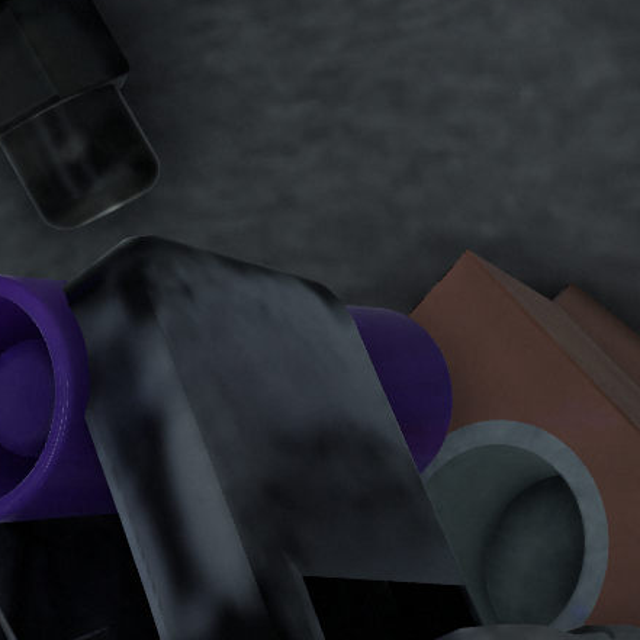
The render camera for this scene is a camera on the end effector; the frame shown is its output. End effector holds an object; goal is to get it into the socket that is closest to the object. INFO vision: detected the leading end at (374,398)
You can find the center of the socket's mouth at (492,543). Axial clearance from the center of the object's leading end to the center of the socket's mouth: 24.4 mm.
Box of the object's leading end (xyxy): [299, 308, 454, 491]
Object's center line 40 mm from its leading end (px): (29,398)
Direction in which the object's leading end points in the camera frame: [0.50, 0.16, 0.85]
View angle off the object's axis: 30°
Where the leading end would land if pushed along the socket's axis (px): (503,450)
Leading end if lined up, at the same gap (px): (359,505)
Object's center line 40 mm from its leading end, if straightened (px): (52,267)

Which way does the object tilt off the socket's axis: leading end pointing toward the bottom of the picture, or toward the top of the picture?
Up

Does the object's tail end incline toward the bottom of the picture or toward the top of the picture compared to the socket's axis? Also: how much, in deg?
Down, 11°

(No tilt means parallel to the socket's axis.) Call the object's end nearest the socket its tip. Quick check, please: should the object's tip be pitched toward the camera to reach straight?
Yes

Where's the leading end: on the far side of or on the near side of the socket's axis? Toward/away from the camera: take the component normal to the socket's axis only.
Far side

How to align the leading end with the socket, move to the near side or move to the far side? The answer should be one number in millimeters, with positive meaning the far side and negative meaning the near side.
-1.7

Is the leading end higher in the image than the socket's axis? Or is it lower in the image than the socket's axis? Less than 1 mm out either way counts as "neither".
Higher

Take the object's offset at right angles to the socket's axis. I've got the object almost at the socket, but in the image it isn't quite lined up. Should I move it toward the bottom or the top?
bottom
